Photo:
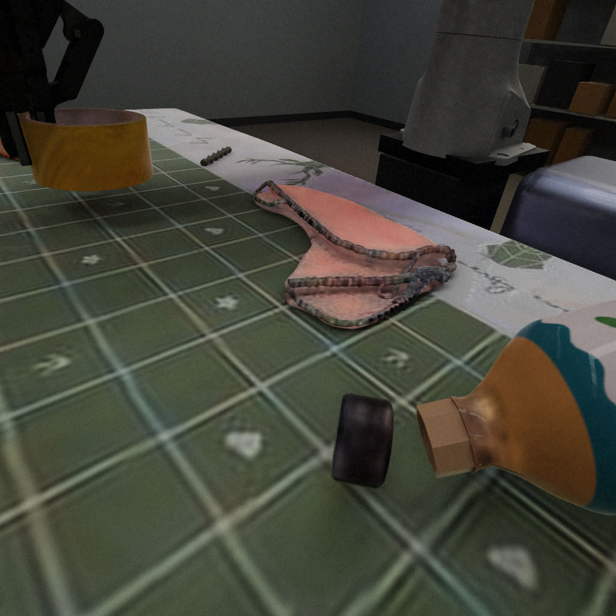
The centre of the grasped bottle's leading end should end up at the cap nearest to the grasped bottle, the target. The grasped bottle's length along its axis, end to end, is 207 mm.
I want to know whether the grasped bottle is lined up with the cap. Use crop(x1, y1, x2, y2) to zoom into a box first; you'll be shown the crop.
crop(236, 236, 616, 616)
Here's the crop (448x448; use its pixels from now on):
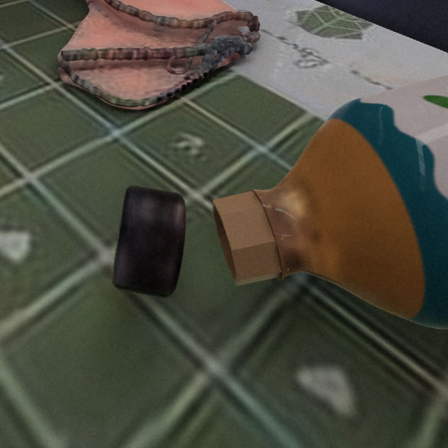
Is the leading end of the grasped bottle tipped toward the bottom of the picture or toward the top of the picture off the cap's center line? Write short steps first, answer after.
Leading end at (224, 242)
50 mm back along its center line: (399, 205)
If it were straight, that would be at (403, 275)
The difference has a component of 68.3 px toward the top of the picture
At about 3.66 px/mm, that's 68.3 / 3.66 = 18.7 mm
Its tail end leans asin(18.7 / 50) = 22° that way, so its leading end points toward the bottom of the picture
Answer: down
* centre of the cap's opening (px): (177, 244)
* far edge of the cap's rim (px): (171, 243)
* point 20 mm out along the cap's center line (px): (246, 257)
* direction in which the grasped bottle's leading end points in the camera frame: [-0.97, 0.24, 0.09]
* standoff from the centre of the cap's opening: 13.2 mm
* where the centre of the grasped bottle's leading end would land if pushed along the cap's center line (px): (178, 234)
